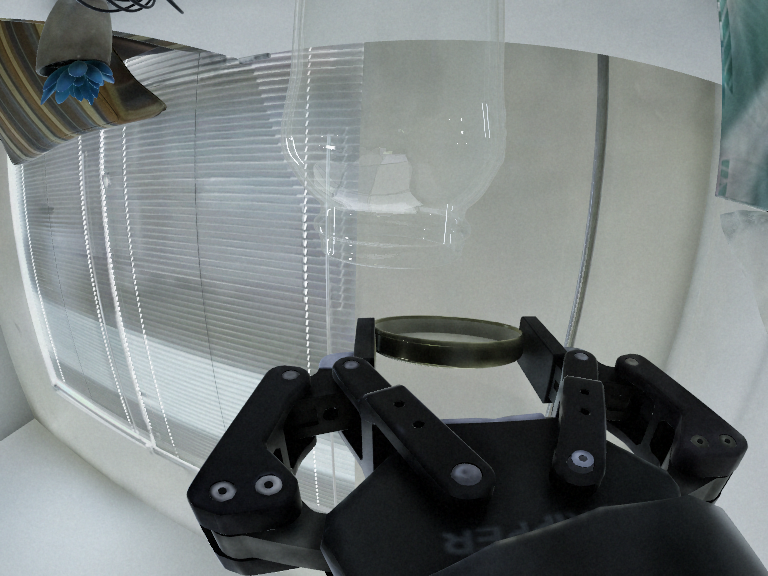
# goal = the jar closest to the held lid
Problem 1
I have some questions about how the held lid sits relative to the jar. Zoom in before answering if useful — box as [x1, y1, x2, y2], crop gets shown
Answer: [210, 100, 620, 510]
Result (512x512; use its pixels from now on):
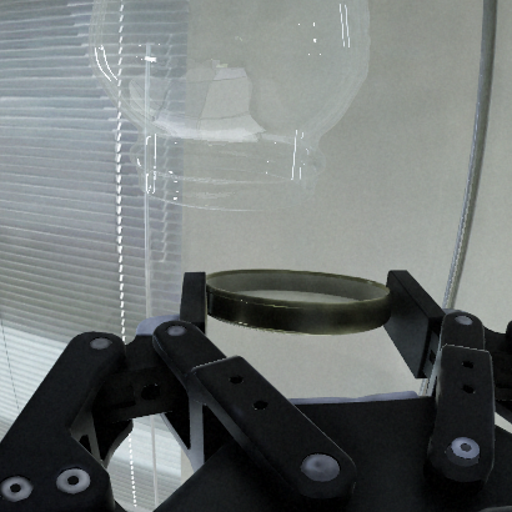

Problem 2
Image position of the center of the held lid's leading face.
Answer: (297, 282)

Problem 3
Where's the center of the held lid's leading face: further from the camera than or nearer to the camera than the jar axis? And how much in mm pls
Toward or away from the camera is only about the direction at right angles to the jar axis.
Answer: 1.7 mm nearer

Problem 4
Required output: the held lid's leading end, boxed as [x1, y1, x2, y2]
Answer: [200, 268, 393, 302]

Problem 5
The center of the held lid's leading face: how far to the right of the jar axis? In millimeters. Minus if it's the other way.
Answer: 26.2

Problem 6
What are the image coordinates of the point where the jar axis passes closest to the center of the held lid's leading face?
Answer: (222, 274)

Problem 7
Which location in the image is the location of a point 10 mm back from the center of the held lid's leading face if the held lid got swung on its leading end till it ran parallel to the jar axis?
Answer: (294, 308)

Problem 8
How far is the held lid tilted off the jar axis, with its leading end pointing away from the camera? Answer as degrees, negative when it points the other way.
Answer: 15

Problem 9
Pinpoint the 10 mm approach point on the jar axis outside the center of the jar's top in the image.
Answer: (224, 215)

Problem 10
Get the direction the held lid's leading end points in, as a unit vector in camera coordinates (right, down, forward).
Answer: [0.05, -1.00, -0.07]

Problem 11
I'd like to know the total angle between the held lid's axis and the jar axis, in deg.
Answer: 15
